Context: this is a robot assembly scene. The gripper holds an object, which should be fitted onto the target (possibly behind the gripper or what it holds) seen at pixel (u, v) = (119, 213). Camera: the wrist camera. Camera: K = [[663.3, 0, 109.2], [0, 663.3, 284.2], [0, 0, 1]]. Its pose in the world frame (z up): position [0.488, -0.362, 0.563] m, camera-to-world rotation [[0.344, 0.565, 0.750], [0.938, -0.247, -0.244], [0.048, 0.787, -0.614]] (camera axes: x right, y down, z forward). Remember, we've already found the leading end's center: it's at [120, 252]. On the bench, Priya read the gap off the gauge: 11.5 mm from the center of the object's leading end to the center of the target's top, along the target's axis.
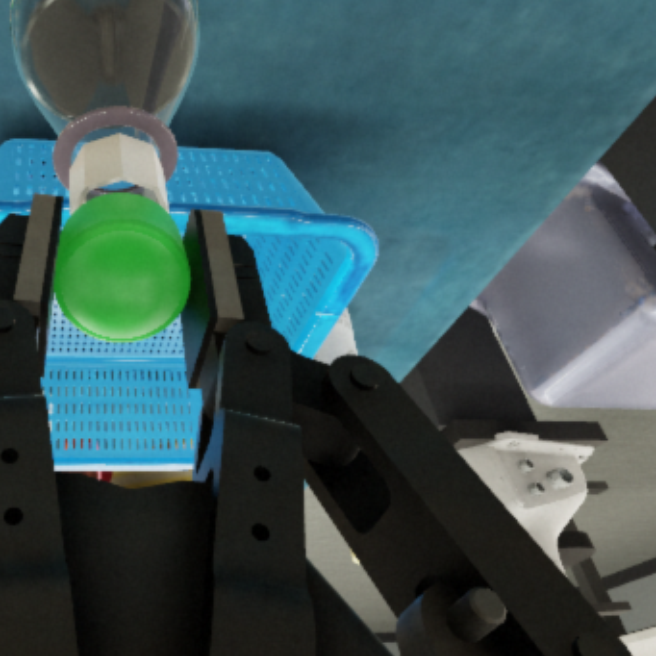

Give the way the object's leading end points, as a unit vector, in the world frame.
[0.42, -0.12, -0.90]
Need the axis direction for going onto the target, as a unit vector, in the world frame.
[0.00, 0.00, -1.00]
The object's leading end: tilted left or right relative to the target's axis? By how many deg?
0 deg
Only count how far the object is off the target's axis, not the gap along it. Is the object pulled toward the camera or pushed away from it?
pushed
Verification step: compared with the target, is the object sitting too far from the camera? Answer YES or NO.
YES
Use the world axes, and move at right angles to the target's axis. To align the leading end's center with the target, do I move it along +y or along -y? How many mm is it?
1 mm +y
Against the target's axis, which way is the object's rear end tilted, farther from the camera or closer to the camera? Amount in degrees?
26 deg closer
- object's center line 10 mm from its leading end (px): [121, 269]
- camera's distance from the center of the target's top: 17.0 cm
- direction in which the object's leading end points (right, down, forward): [-0.01, -0.45, 0.90]
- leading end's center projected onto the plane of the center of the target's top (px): [117, 218]
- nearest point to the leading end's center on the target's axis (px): [122, 247]
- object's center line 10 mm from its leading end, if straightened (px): [122, 284]
